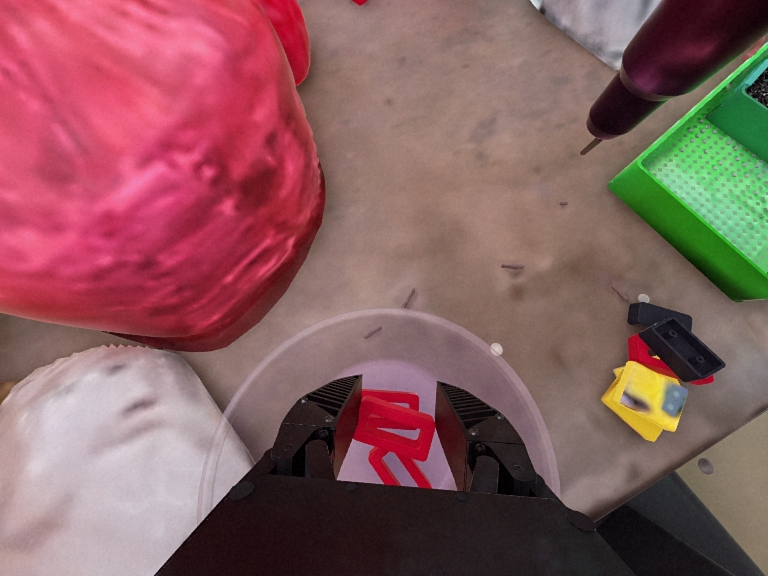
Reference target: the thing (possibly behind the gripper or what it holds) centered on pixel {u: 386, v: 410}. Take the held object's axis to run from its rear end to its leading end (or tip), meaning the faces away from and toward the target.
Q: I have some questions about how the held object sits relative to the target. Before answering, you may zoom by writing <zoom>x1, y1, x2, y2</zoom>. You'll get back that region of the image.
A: <zoom>300, 350, 450, 500</zoom>
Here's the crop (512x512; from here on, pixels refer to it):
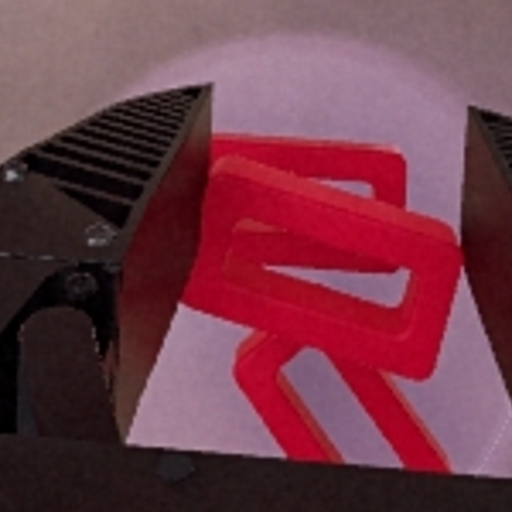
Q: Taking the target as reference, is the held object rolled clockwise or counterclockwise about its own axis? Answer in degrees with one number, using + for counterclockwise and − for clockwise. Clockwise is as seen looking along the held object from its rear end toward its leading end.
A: -12.6
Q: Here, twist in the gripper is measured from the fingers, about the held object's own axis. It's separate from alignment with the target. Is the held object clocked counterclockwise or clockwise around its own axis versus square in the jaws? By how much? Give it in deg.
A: Clockwise, 12.5 deg
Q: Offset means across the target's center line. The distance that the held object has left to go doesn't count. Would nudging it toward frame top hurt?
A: No
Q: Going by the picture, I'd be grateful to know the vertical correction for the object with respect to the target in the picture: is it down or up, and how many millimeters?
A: Up, 3 mm
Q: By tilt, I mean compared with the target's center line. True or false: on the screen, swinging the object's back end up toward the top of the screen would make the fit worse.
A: False
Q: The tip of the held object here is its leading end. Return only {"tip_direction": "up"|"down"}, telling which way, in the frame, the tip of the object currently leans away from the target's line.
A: {"tip_direction": "up"}
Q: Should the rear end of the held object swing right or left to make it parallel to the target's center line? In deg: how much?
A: Right, 2.3 deg
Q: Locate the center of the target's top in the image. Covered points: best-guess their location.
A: (295, 206)
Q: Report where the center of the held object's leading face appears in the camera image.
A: (320, 251)
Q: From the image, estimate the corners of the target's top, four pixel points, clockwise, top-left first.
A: (188, 136), (409, 152), (404, 278), (178, 261)
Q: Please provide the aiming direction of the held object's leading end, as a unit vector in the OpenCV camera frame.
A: [0.04, 0.07, 1.00]
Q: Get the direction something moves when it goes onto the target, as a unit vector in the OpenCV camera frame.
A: [0.00, 0.20, 0.98]
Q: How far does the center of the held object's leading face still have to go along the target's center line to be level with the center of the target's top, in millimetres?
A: Hard to tell from nearly end-on: probably 14 to 36 mm. A look from the side would settle it.
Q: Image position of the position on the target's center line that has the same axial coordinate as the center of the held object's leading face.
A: (296, 235)
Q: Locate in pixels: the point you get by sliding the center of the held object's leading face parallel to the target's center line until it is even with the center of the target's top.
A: (316, 220)
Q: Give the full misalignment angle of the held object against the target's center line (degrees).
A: 7.5 deg
